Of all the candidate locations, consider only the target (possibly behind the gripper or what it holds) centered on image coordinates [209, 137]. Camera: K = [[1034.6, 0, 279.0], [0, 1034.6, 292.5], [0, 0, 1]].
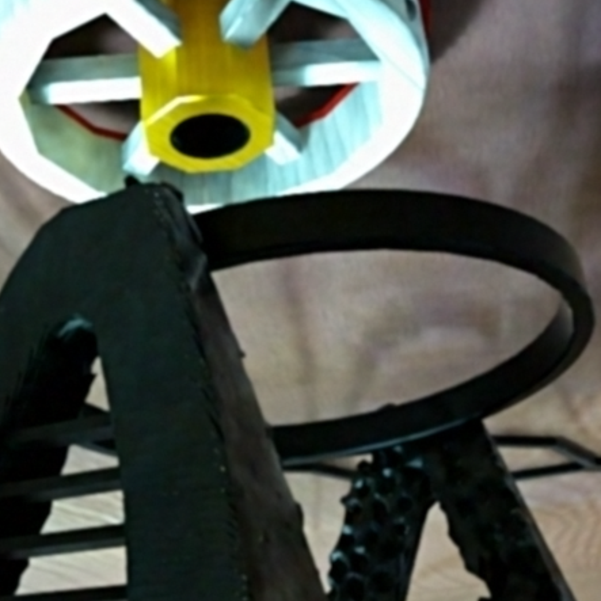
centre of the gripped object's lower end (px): (302, 337)
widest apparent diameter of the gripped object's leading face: 571 px
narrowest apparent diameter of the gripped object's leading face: 235 px
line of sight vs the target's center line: 56.0°
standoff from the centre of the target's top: 34.3 mm
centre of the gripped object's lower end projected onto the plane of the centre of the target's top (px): (278, 117)
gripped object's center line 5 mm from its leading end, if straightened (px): (306, 373)

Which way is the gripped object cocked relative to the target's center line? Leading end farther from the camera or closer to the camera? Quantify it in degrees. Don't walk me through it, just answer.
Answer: farther, 1.0°

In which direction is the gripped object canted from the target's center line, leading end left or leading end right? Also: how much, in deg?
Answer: left, 1.1°

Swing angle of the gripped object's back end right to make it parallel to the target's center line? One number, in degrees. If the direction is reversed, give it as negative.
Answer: -1.1

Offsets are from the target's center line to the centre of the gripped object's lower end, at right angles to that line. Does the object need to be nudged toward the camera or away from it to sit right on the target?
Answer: Away from it

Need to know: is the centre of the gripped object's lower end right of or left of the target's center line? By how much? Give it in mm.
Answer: right, 10.2 mm

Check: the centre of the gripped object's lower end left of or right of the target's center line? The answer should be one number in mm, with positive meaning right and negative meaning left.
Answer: 10.2
